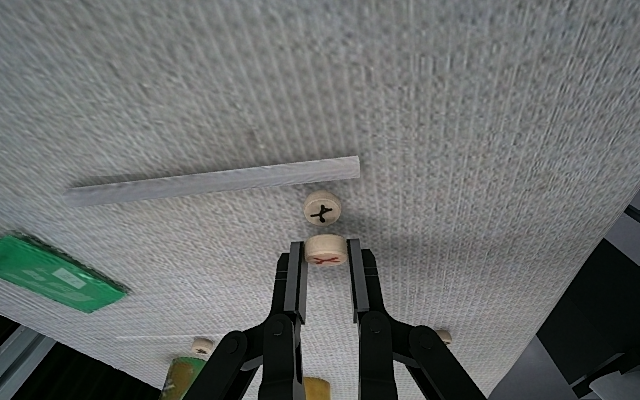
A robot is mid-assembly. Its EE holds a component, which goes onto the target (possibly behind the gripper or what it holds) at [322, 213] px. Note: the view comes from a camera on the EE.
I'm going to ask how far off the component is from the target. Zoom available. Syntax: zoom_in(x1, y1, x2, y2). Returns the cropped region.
zoom_in(290, 170, 390, 270)
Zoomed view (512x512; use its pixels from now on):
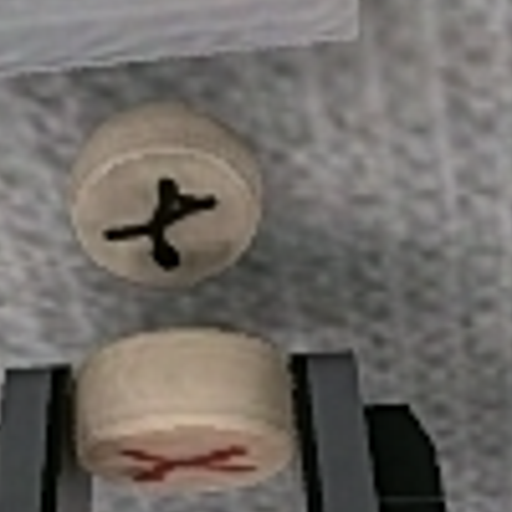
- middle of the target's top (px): [165, 224]
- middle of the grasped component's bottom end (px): [183, 366]
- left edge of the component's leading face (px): [77, 368]
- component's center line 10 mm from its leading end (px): [186, 453]
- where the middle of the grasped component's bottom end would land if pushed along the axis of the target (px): [181, 225]
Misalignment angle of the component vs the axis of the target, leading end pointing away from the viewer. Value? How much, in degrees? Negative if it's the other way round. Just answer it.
-20
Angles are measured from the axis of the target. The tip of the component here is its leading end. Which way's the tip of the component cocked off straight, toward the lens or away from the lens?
Toward
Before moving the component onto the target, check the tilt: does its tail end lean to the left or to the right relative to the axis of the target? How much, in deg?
right, 1 degree
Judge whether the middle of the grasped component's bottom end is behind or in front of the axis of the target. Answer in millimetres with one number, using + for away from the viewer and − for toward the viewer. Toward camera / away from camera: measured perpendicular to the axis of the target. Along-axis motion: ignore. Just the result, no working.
0
